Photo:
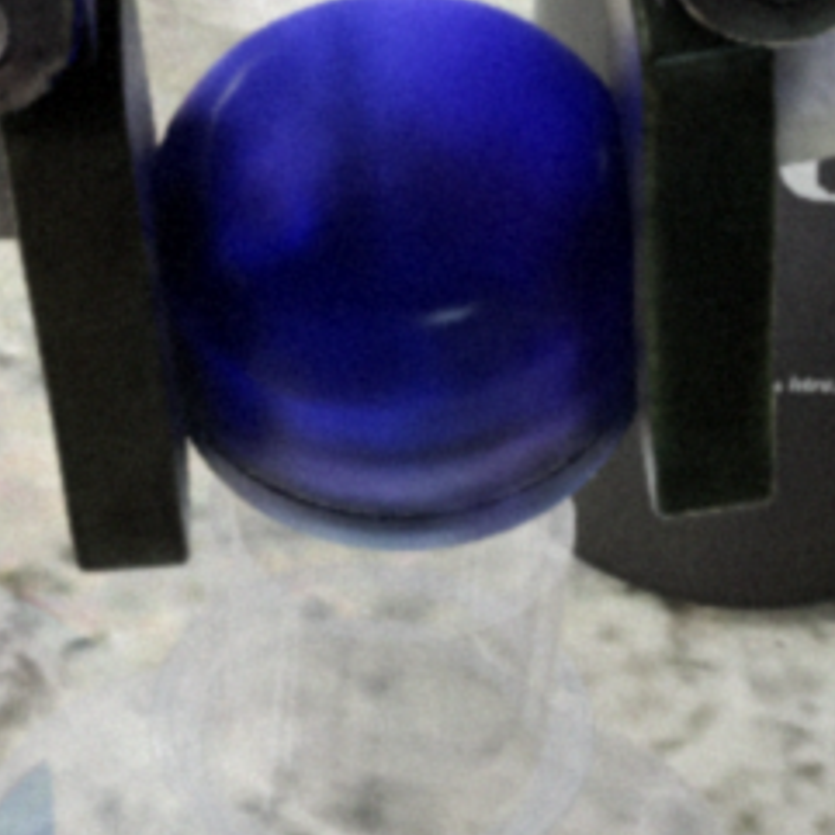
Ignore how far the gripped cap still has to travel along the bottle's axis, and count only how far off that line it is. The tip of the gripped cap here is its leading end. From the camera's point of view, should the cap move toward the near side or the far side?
Toward the far side.
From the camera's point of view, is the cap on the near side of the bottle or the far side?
The near side.
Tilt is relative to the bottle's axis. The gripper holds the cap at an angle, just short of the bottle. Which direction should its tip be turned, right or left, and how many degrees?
Left, 5.4 degrees
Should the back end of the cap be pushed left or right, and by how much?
Right, 5.4°
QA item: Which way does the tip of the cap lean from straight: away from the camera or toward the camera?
The tip leans 15.5° away from the camera.
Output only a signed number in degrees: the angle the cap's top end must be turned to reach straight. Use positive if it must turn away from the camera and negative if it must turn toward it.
15.5
